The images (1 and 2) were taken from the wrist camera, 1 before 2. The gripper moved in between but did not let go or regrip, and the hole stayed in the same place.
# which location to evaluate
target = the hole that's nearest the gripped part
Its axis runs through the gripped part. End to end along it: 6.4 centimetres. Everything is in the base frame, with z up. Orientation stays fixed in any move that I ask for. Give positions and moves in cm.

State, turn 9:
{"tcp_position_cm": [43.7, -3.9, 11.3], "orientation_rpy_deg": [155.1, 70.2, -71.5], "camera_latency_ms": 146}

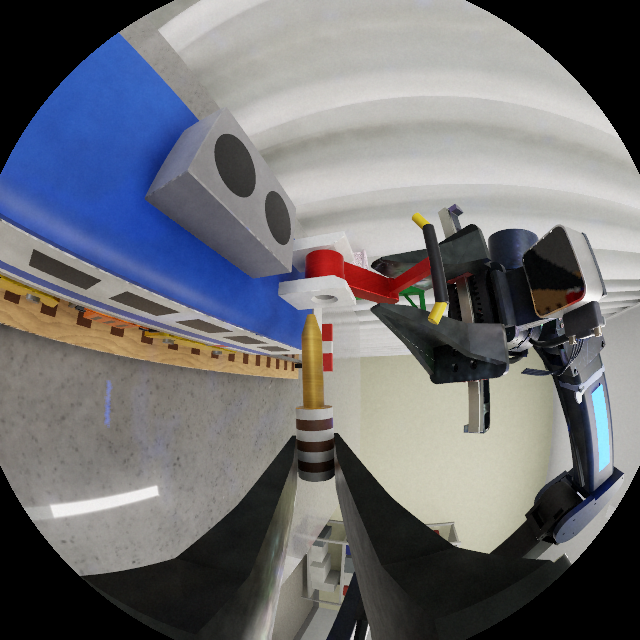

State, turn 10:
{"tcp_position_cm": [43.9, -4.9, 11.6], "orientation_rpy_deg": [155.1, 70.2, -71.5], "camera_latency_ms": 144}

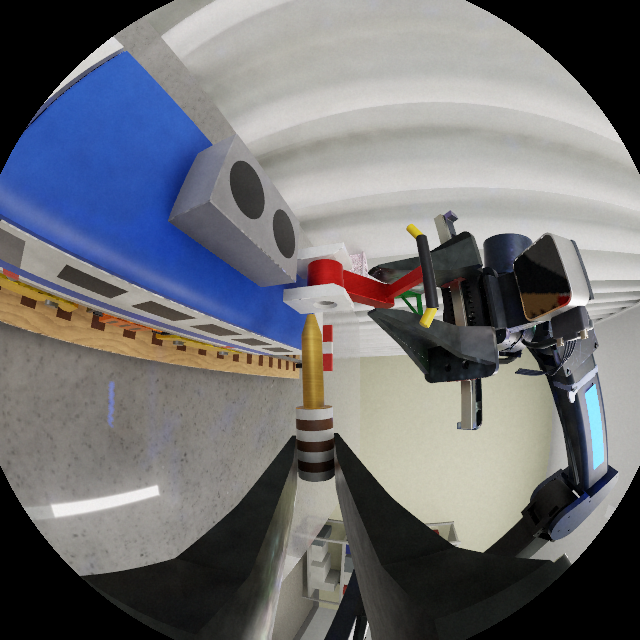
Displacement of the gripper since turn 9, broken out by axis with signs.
[0.2, -1.0, 0.3]

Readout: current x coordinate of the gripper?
43.9
